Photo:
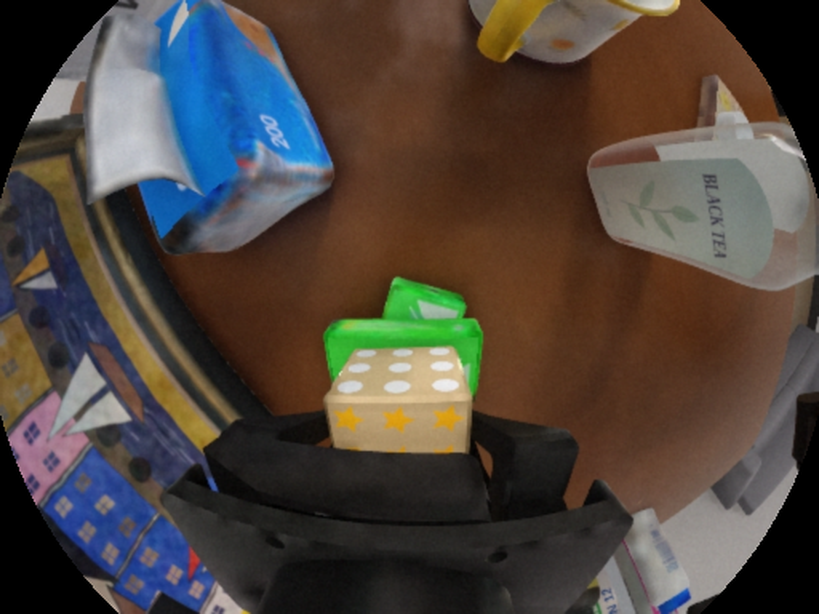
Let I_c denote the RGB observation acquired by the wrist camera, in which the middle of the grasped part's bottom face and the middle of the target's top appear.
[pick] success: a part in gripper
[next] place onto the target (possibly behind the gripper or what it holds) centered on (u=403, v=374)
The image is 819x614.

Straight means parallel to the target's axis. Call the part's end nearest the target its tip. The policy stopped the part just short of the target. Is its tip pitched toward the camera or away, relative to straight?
Its tip is pitched away from the camera.

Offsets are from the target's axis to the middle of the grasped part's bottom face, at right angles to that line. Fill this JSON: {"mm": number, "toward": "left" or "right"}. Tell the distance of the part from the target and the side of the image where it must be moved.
{"mm": 2.3, "toward": "left"}

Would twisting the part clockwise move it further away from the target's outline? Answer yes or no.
No

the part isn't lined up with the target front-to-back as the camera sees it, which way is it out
back, away from the camera

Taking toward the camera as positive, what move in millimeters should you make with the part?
8.1 mm
